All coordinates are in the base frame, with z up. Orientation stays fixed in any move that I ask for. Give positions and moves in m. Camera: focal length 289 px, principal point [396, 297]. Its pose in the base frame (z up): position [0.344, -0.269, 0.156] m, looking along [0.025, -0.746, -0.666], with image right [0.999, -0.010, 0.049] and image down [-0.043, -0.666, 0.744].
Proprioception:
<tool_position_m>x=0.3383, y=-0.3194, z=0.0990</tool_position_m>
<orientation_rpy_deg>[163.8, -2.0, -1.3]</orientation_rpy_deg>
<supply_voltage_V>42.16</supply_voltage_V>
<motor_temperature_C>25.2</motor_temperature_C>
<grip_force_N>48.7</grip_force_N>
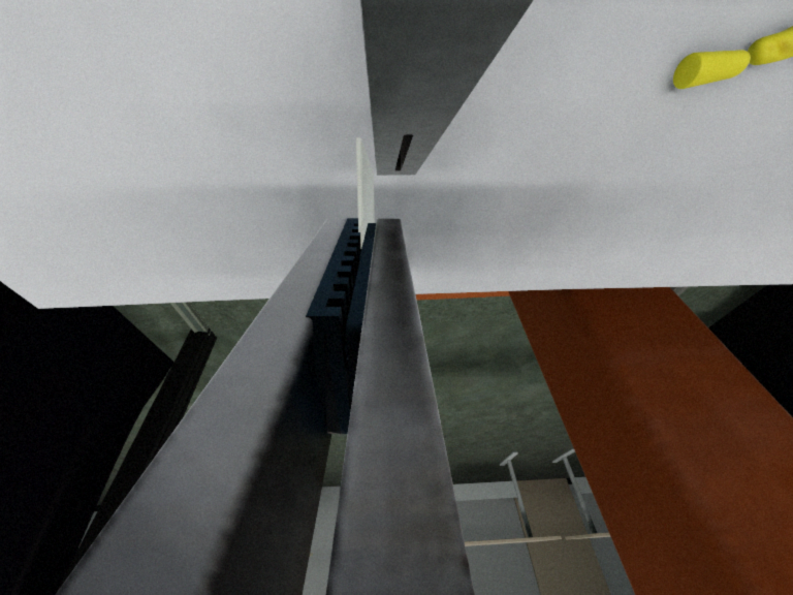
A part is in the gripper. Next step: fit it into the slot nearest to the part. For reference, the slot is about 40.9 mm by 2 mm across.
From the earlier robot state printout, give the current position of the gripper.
x=0.3383, y=-0.3194, z=0.0990
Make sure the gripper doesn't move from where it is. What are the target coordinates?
x=0.3383, y=-0.3194, z=0.0990
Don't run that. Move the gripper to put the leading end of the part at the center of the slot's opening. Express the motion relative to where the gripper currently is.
x=0.0093, y=-0.0013, z=-0.0032
